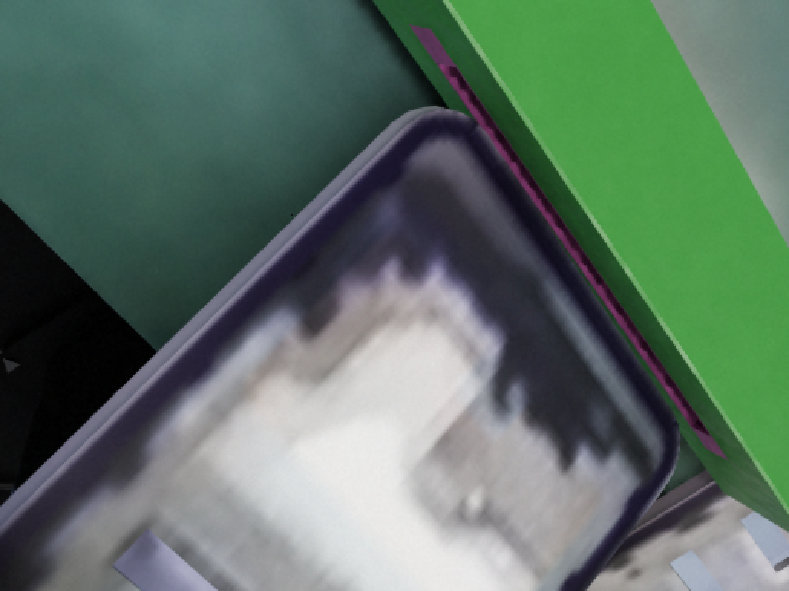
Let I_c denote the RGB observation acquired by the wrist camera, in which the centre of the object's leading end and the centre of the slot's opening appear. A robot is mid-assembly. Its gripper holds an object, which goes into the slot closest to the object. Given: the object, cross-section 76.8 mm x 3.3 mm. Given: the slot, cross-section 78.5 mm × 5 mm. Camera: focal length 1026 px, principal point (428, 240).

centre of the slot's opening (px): (588, 269)
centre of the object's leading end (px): (581, 281)
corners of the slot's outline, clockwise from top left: (438, 64), (455, 67), (712, 437), (691, 426)
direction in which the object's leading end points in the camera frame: [0.65, -0.69, 0.31]
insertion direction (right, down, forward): [0.71, -0.68, 0.19]
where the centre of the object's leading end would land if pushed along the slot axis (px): (591, 271)
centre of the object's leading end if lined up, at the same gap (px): (579, 279)
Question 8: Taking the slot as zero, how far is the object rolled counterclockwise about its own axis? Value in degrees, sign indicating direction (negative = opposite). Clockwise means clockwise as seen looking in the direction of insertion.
0
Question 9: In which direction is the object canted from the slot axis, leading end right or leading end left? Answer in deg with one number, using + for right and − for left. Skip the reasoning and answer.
-3
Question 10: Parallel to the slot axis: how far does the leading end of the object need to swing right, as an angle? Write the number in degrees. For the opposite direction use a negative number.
3
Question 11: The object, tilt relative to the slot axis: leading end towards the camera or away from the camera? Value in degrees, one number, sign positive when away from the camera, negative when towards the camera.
7
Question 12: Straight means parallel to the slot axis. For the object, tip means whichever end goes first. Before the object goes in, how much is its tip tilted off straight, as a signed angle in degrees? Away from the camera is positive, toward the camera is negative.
+7°
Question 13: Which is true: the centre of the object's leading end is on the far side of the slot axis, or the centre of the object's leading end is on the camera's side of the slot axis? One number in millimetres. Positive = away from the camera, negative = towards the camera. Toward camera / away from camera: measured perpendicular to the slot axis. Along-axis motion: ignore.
-0.2
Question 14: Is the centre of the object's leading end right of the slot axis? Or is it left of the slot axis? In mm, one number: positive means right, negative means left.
0.4
